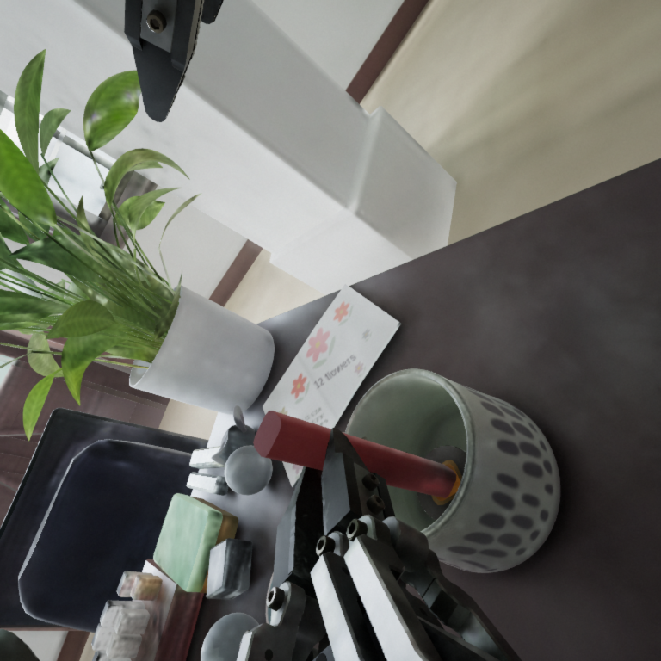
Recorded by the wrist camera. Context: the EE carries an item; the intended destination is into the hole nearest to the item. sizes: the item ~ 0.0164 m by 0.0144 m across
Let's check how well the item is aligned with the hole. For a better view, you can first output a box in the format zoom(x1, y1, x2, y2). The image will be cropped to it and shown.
zoom(360, 410, 510, 560)
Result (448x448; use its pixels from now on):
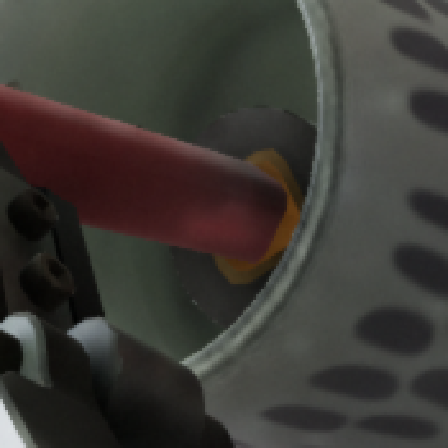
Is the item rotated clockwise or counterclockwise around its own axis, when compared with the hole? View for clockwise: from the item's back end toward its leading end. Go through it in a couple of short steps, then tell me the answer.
Across its leading end, its midline runs from x=228, y=250 to x=265, y=172
Matched to the hole, that would run from x=214, y=232 to x=279, y=189
So it's rolled about 31° counterclockwise
So: counterclockwise
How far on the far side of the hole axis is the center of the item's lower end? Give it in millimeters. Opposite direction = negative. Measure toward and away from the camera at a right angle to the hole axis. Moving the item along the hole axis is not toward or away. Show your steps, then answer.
Leading end at x=246, y=211, hole at x=252, y=215
Gap along the axis ≈ 9.9 mm
Pushed straight in, it lands at x=277, y=221
Its miss has a component of 25.5 px closer to the camera
Scale that way ≈ 4.42 px/mm
Offset = 25.5 / 4.42 = 5.8 mm
So: -5.8
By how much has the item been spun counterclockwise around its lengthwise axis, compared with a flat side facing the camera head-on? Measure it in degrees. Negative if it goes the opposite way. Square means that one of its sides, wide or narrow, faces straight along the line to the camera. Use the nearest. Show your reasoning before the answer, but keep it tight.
Across its leading end, its midline runs from x=228, y=250 to x=265, y=172
Square to the camera, that would run from x=239, y=256 to x=253, y=167
So it's rolled about 19° clockwise
So: -19
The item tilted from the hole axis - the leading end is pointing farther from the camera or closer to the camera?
farther
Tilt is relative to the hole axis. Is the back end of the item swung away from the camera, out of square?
No
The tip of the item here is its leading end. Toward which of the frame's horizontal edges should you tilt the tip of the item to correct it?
Toward the bottom edge
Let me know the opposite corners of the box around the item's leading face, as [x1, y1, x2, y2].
[207, 161, 288, 262]
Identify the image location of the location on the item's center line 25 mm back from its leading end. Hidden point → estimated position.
x=167, y=189
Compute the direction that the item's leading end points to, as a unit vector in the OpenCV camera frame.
[0.73, 0.37, 0.57]
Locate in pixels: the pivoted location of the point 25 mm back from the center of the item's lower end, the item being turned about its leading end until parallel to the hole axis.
x=163, y=183
